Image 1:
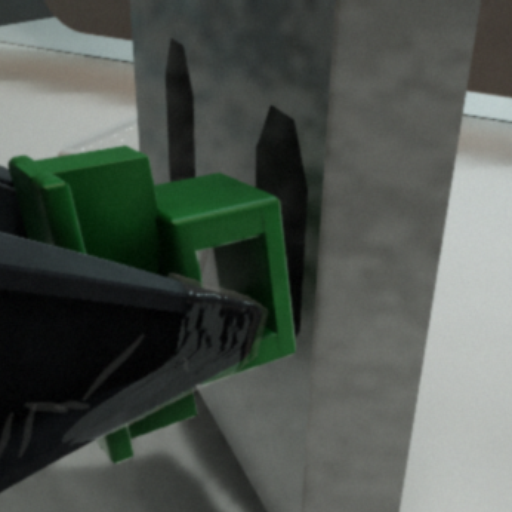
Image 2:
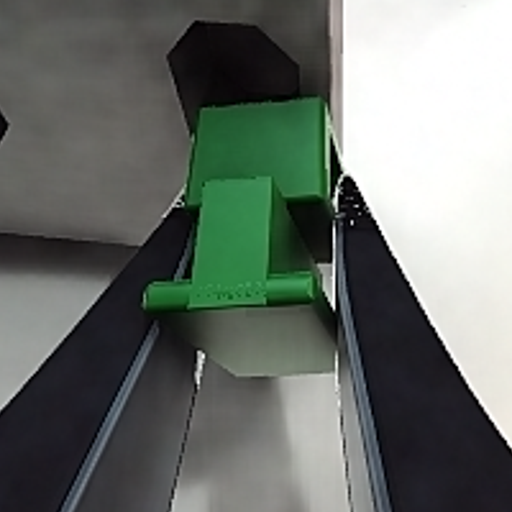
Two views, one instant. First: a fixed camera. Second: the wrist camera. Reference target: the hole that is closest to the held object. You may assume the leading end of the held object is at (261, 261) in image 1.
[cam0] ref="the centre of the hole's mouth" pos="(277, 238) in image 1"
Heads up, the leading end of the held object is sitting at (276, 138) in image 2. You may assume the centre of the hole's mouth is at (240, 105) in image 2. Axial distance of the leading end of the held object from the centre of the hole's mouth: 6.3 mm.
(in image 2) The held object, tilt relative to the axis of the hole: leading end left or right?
Left

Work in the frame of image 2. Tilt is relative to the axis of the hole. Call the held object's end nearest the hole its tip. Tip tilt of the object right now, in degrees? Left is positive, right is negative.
+7°

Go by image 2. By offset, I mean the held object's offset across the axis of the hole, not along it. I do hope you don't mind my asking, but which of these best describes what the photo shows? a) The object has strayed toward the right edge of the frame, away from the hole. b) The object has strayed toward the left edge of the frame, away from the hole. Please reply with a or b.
a

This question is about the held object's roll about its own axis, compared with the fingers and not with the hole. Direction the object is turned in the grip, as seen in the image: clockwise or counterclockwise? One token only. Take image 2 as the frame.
counterclockwise

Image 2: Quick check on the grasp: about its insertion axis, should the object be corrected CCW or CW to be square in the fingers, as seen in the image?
CW

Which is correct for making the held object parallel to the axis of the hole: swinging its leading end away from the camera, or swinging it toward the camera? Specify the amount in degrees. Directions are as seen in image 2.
Away, 4°

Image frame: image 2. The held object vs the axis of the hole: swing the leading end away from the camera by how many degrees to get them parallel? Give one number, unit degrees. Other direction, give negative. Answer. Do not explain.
4
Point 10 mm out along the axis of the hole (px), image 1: (225, 243)
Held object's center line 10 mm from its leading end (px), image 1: (207, 276)
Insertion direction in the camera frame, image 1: [0.87, -0.17, 0.45]
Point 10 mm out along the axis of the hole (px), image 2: (229, 151)
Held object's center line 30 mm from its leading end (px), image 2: (268, 318)
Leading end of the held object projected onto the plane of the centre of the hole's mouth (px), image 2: (282, 110)
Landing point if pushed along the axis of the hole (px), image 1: (294, 257)

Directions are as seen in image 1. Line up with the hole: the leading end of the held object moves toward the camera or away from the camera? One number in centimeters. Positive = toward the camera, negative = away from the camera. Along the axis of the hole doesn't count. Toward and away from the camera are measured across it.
-0.7

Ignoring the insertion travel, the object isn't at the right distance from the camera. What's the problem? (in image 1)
It's too close to the camera.
